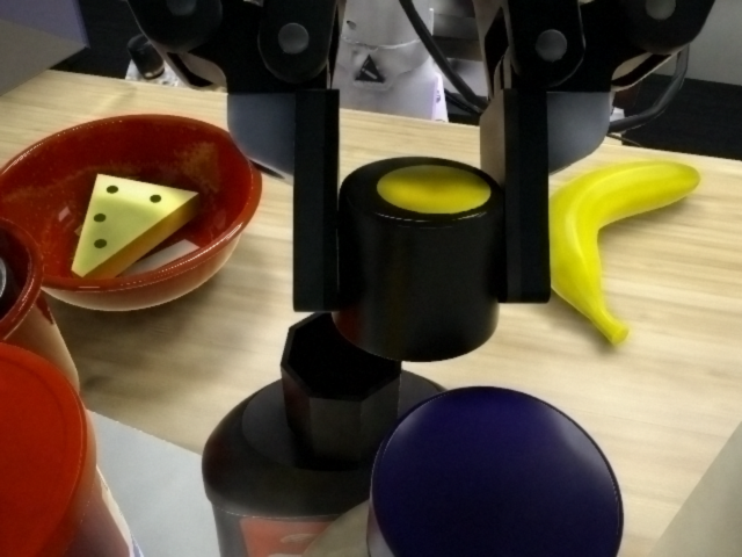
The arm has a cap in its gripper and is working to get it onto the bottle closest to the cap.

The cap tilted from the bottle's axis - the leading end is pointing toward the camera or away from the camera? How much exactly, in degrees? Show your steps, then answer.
Leading end at (414, 310)
20 mm back along its center line: (419, 217)
If it were straight, that would be at (421, 232)
The difference has a component of 16.7 px away from the camera
At about 3.76 px/mm, that's 16.7 / 3.76 = 4.4 mm
Its back end leans asin(4.4 / 20) = 13° that way, so its leading end points toward the camera
Final answer: 13° toward
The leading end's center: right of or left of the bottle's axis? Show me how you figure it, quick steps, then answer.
Leading end at (414, 310), bottle at (343, 350)
Gap along the axis ≈ 13.9 mm
Pushed straight on, it lands at (410, 355)
Its miss has a component of 67.6 px right
Scale that way ≈ 4.83 px/mm
Offset = 67.6 / 4.83 = 14.0 mm
Final answer: right
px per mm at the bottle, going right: 4.8
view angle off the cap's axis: 55°
